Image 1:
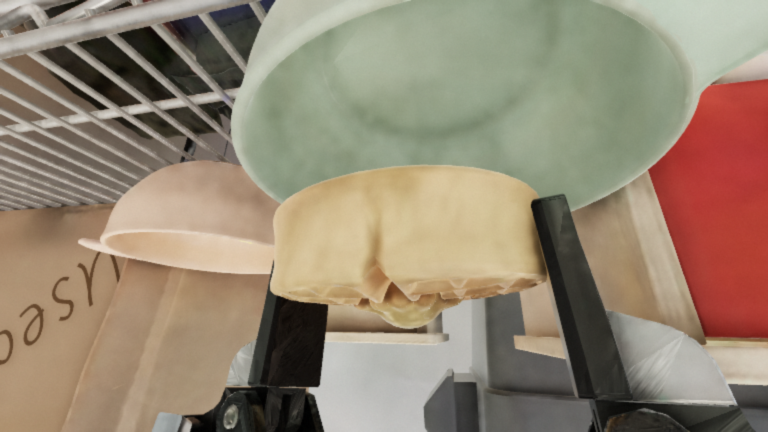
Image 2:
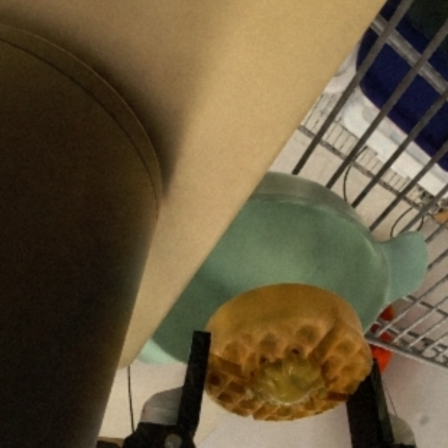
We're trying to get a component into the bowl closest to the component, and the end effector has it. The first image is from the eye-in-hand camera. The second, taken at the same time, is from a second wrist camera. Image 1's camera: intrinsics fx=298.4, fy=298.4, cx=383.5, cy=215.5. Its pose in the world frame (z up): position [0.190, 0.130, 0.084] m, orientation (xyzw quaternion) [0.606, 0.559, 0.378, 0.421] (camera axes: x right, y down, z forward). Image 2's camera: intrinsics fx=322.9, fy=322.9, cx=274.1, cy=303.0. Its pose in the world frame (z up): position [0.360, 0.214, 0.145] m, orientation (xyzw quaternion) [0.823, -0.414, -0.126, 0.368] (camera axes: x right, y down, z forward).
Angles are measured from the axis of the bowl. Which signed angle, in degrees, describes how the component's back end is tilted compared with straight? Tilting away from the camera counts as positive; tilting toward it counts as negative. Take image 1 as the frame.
+3.0°
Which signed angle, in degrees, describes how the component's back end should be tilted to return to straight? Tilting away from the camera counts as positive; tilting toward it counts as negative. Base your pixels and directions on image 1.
-3.0°
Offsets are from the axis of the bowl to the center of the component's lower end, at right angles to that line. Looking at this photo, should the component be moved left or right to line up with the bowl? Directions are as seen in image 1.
It should be moved right.
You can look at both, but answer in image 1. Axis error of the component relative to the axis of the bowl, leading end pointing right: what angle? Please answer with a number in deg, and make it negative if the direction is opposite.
-2.6
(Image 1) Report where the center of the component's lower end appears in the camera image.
(403, 218)
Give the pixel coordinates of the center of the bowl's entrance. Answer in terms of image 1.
(436, 181)
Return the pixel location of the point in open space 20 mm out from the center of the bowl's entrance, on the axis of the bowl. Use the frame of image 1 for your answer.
(439, 242)
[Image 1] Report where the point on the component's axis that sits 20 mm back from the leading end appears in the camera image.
(407, 285)
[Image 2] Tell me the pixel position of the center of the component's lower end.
(282, 341)
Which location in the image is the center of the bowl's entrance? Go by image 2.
(264, 311)
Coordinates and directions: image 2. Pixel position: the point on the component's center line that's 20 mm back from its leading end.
(287, 376)
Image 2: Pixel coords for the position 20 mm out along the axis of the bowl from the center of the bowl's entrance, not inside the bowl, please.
(267, 345)
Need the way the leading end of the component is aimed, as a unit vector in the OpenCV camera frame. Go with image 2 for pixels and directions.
[-0.09, -0.66, 0.75]
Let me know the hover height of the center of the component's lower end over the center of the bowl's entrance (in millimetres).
12.5
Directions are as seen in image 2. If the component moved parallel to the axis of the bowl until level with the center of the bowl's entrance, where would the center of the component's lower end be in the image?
(279, 321)
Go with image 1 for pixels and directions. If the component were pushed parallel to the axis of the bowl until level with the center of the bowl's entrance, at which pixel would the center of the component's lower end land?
(402, 181)
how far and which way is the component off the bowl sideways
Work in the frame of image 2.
6.7 mm right
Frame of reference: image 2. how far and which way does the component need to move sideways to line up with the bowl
6.7 mm left
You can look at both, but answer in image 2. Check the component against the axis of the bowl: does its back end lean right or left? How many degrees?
0.0°
